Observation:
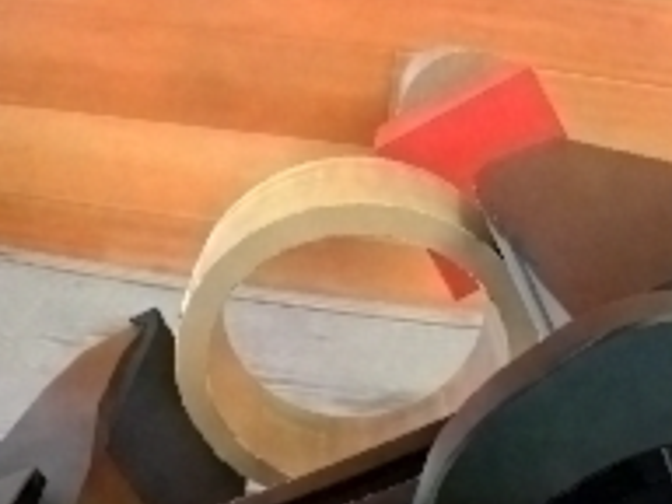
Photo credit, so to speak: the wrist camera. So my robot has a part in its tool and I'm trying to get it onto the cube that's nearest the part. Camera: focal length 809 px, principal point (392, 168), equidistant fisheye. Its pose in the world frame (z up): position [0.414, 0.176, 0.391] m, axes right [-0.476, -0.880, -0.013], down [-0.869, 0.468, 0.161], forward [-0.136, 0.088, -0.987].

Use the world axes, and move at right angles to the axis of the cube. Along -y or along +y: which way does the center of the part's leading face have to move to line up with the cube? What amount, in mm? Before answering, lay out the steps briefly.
Move right ≈ 20.9 mm, along [-0.48, -0.88, 0.00]
Move down in the image ≈ -9.7 mm, along [-0.88, 0.48, 0.00]
y: 20.9 × -0.88 + -9.7 × 0.48 = -23.0 mm
Final answer: -y, 23.0 mm
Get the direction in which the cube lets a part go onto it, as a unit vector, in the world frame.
[0.00, 0.00, -1.00]
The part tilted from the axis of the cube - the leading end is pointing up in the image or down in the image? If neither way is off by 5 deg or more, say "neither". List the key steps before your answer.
Leading end at (354, 309)
10 mm back along its center line: (356, 350)
If it were straight, that would be at (349, 338)
The difference has a component of 13.0 px down in the image
At about 8.02 px/mm, that's 13.0 / 8.02 = 1.6 mm
Its tail end leans asin(1.6 / 10) = 9° that way, so its leading end points up in the image
Final answer: Up
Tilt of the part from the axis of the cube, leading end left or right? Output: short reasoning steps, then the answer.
Leading end at (354, 309)
10 mm back along its center line: (356, 350)
If it were straight, that would be at (349, 338)
The difference has a component of 7.3 px right
At about 8.69 px/mm, that's 7.3 / 8.69 = 0.8 mm
Its tail end leans asin(0.8 / 10) = 5° that way, so its leading end points left
Final answer: Left
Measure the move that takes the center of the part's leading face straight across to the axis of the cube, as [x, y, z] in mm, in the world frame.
[-1.4, -23.0, 0.0]
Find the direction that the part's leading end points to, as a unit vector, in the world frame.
[0.18, 0.00, -0.98]
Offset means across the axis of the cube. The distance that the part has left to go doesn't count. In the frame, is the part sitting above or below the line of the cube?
Below
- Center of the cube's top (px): (493, 187)
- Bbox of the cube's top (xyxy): [370, 65, 611, 304]
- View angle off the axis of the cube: 12 deg
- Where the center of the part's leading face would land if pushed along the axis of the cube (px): (365, 245)
